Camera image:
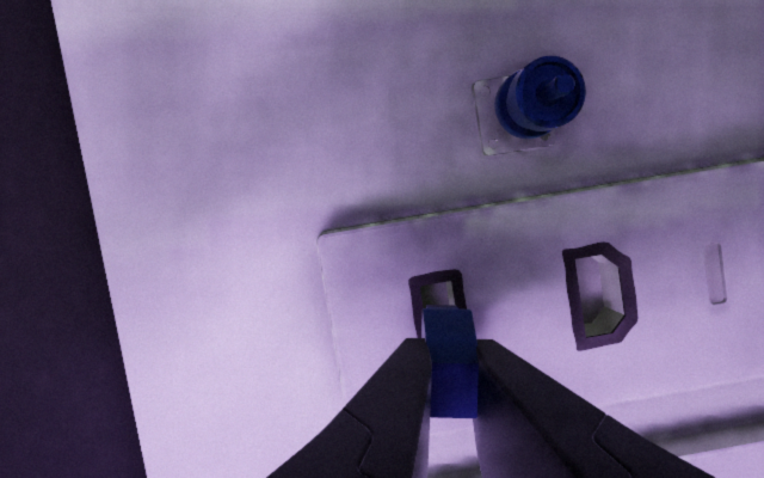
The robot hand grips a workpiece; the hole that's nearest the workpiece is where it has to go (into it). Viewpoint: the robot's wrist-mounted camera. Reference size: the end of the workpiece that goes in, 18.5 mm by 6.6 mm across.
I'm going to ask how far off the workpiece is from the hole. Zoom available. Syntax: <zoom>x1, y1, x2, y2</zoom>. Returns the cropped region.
<zoom>320, 240, 530, 450</zoom>
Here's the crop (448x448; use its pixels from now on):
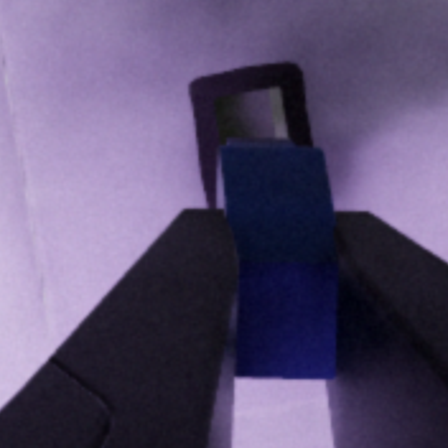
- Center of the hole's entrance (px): [261, 181]
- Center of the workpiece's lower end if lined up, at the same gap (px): [269, 192]
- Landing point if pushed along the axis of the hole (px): [250, 214]
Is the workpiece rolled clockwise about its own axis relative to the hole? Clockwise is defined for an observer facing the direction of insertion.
Yes
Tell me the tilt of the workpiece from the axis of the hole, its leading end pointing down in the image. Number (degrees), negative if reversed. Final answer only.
-2
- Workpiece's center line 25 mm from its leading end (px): [284, 316]
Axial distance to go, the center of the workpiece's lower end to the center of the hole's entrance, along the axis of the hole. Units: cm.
Unclear from nearly end-on: about 0 to 1 cm. A side view would help.
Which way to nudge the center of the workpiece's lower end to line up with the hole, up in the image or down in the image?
Up
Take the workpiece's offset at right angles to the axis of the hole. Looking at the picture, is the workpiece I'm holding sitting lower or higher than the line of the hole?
lower
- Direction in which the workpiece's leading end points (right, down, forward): [0.01, -0.10, 0.99]
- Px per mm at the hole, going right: 9.4
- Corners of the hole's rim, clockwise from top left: [212, 97], [281, 85], [309, 263], [240, 275]
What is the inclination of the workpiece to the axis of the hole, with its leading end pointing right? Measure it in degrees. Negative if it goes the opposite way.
3
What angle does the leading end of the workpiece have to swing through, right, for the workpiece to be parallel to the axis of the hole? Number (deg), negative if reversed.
-3
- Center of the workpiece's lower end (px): [257, 227]
